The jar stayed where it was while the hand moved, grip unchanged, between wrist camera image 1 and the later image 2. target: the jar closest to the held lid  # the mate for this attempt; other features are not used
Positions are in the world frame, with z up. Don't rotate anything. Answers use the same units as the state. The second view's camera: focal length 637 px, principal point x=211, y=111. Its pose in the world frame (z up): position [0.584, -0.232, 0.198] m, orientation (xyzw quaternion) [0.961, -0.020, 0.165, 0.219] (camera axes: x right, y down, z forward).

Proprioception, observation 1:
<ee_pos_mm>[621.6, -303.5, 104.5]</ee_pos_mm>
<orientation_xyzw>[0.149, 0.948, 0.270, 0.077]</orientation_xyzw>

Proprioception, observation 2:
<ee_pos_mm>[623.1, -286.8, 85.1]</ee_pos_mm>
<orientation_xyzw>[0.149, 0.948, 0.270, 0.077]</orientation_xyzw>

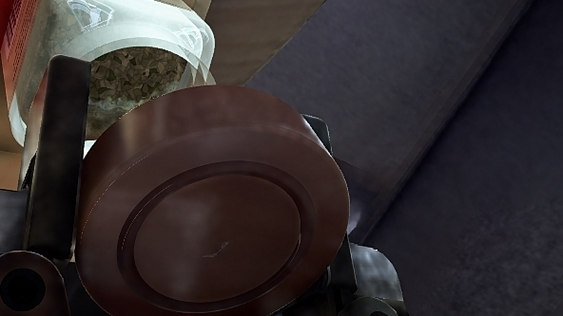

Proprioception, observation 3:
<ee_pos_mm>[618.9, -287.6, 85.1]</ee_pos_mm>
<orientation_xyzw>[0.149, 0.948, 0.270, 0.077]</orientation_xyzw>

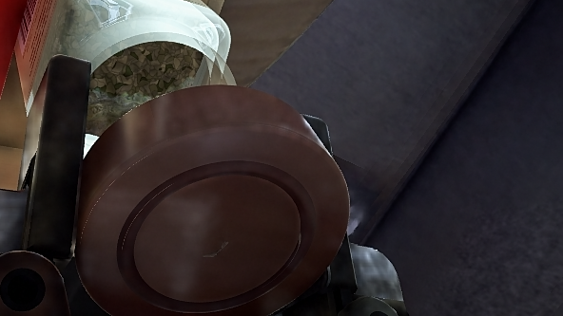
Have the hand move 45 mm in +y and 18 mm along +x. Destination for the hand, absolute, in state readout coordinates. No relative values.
[636.9, -242.6, 85.1]
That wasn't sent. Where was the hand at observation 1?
[621.6, -303.5, 104.5]
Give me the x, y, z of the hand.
[618.9, -287.6, 85.1]
